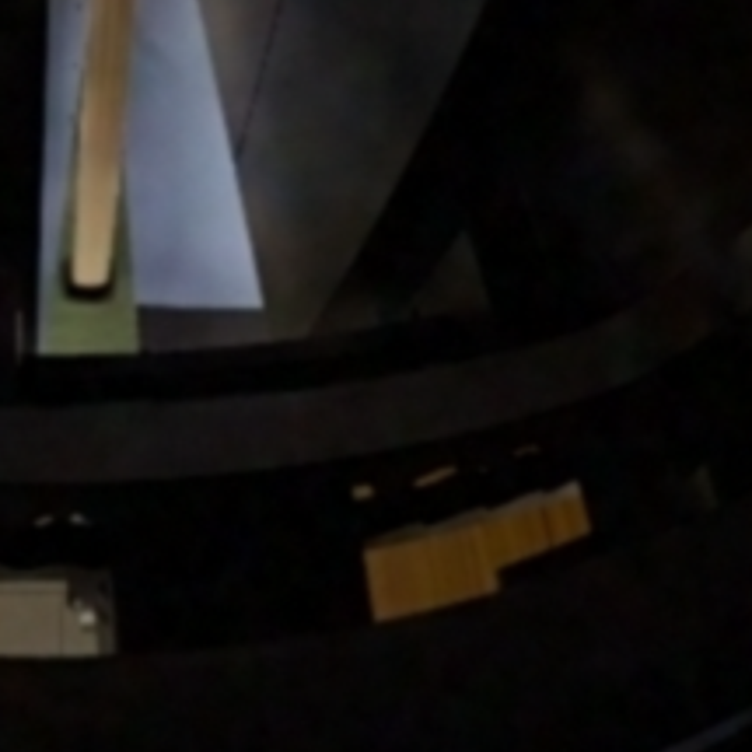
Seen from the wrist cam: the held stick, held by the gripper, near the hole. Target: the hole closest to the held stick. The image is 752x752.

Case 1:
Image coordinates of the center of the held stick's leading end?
(89, 273)

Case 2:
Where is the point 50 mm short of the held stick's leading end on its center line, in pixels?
(103, 114)

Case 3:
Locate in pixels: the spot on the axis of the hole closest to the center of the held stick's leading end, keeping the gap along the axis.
(89, 276)

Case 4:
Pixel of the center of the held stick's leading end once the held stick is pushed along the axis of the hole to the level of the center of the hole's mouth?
(88, 276)

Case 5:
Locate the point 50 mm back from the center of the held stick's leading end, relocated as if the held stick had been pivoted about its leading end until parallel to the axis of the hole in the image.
(134, 147)

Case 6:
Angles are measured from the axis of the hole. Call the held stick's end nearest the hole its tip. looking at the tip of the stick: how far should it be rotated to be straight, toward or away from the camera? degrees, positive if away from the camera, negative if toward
+5.5°

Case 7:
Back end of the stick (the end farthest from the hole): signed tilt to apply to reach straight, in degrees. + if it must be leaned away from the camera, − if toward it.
-5.5°

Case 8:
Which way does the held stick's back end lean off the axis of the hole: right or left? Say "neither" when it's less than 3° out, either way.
Left
